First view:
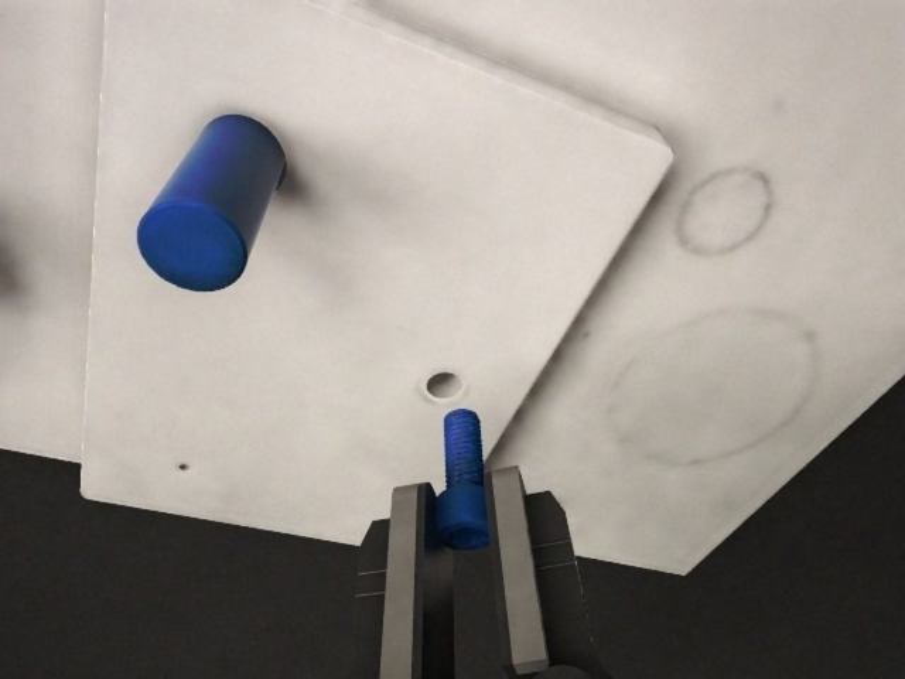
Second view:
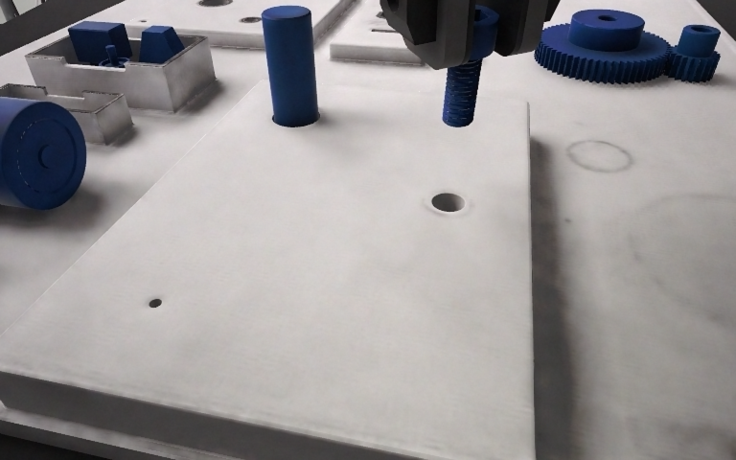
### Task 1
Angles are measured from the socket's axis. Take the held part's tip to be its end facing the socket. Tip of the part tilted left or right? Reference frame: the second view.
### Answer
Left
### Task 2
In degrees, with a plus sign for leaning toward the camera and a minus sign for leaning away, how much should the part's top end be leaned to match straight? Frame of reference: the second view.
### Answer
-7.8°
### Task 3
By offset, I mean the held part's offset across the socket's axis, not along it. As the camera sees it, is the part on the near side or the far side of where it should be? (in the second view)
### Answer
the far side
